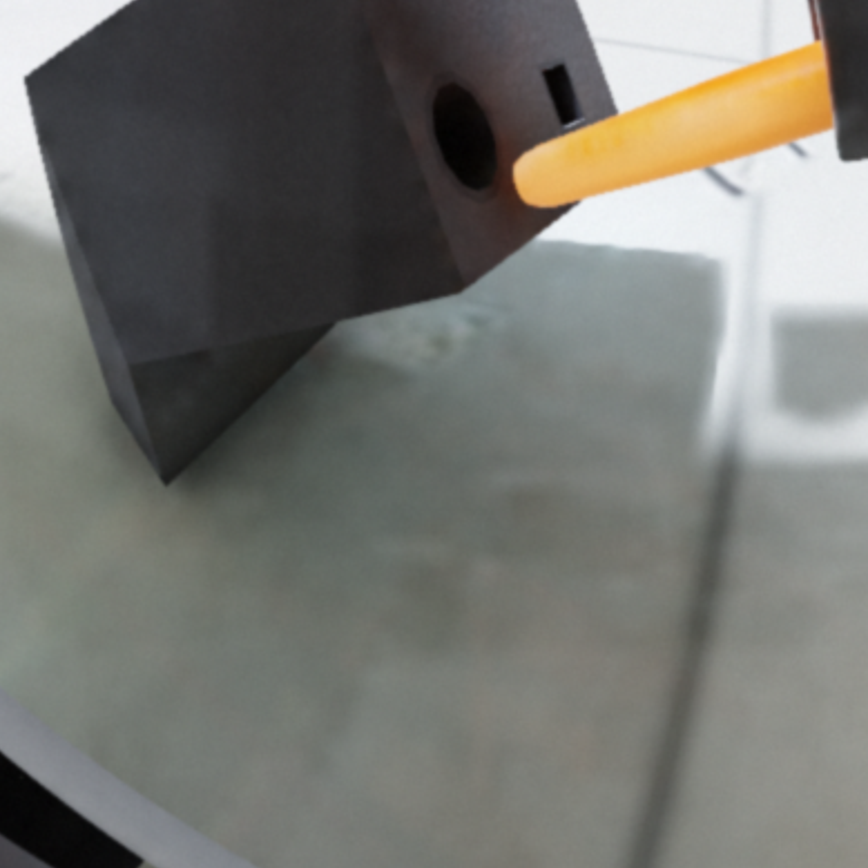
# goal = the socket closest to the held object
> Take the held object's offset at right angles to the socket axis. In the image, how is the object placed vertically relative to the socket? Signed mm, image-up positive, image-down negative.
-6.8 mm
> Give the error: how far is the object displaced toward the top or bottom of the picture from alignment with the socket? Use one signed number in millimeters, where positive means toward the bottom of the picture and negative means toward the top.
+6.8 mm
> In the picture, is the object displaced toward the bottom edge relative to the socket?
Yes
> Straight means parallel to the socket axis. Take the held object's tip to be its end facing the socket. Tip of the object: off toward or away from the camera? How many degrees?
Toward, 4.4°
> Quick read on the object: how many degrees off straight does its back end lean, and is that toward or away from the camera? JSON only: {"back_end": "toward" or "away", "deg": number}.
{"back_end": "away", "deg": 4.4}
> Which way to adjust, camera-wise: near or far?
Near.
